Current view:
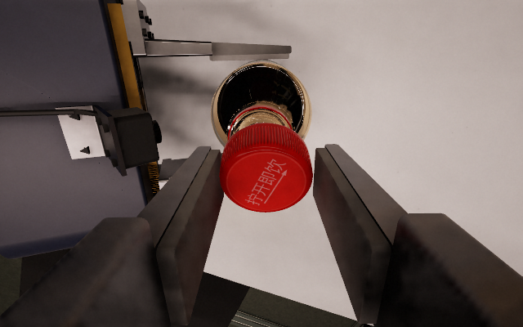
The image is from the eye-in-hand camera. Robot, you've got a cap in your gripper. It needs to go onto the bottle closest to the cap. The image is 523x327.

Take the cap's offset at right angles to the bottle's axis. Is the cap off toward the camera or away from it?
toward
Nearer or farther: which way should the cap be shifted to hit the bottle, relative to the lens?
Farther
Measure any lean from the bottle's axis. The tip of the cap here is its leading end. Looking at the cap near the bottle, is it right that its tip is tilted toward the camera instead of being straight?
Yes
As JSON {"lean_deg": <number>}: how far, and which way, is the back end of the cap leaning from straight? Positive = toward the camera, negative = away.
{"lean_deg": -16}
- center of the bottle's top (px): (260, 148)
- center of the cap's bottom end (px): (265, 159)
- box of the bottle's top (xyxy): [230, 119, 290, 175]
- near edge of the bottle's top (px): (260, 118)
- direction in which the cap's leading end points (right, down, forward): [-0.01, -0.62, 0.78]
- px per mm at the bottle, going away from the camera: 2.3
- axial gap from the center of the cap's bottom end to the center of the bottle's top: 18 mm
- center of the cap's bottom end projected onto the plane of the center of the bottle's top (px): (265, 142)
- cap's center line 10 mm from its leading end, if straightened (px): (265, 171)
